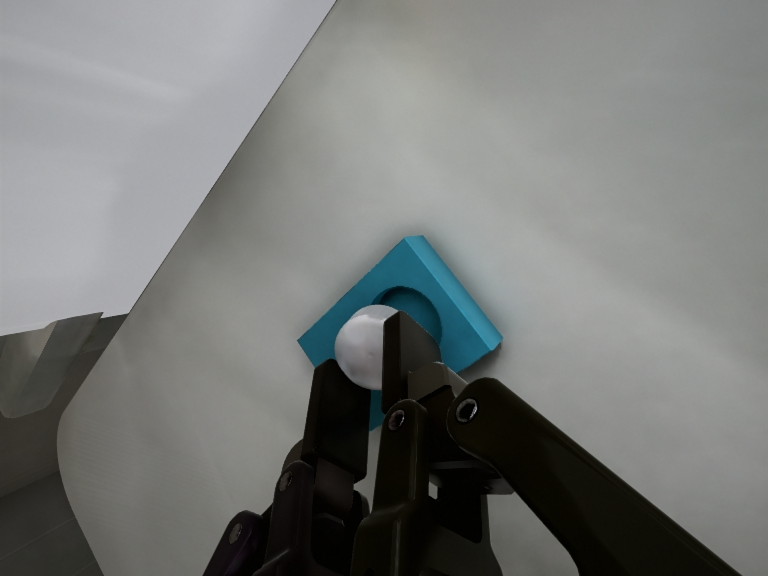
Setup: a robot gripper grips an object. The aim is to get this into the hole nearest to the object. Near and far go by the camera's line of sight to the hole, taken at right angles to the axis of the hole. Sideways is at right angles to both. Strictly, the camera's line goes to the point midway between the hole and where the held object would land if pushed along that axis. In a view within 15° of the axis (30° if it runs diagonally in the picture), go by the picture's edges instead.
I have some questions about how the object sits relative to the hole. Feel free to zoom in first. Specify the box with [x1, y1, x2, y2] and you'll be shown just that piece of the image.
[340, 260, 500, 420]
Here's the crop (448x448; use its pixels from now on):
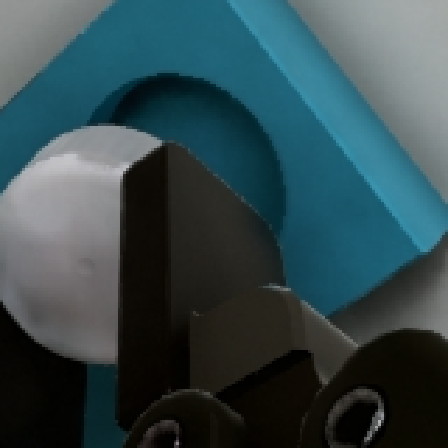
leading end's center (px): (115, 226)
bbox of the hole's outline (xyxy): [75, 74, 284, 300]
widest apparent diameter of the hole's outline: 233 px
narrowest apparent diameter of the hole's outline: 201 px
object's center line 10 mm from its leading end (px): (91, 259)
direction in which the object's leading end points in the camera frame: [0.28, -0.28, 0.92]
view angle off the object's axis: 29°
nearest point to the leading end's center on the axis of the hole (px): (121, 216)
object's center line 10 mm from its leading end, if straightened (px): (76, 247)
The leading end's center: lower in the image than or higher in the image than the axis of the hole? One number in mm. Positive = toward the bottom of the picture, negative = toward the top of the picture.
0.7
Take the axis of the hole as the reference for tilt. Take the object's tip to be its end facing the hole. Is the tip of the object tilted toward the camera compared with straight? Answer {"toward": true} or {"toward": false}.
{"toward": false}
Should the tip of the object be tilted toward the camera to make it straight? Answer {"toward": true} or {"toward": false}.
{"toward": true}
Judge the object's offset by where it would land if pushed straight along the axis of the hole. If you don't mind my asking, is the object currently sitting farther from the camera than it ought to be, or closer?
farther
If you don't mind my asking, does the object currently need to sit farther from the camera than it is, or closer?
closer
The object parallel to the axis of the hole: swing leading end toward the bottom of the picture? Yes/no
yes
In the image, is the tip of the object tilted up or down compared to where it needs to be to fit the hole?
up
